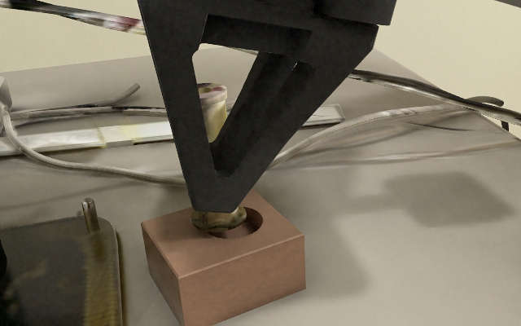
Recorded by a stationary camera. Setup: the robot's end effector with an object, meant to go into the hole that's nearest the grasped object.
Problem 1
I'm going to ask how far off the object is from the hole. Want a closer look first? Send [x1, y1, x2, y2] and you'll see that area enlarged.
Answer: [130, 140, 280, 290]
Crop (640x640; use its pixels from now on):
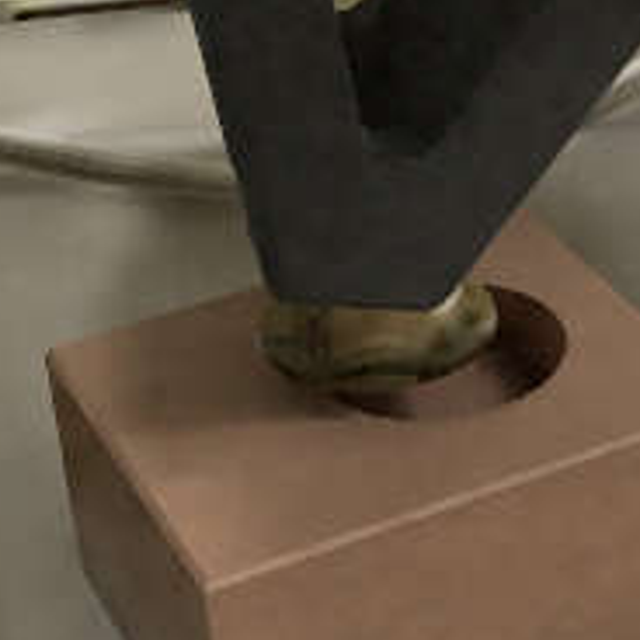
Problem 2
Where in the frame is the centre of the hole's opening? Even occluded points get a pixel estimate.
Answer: (437, 348)
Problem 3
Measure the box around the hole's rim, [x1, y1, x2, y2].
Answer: [308, 282, 567, 420]
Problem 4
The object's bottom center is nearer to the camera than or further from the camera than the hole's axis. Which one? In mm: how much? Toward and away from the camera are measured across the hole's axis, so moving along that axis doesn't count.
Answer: 0.0 mm
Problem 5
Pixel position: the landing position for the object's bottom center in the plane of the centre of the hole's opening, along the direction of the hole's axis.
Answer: (380, 354)
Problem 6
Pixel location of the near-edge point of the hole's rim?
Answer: (446, 419)
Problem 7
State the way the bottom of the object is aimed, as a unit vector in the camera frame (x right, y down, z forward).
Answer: [0.04, 0.90, 0.44]
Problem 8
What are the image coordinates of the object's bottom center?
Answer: (377, 327)
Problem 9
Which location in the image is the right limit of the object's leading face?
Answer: (495, 317)
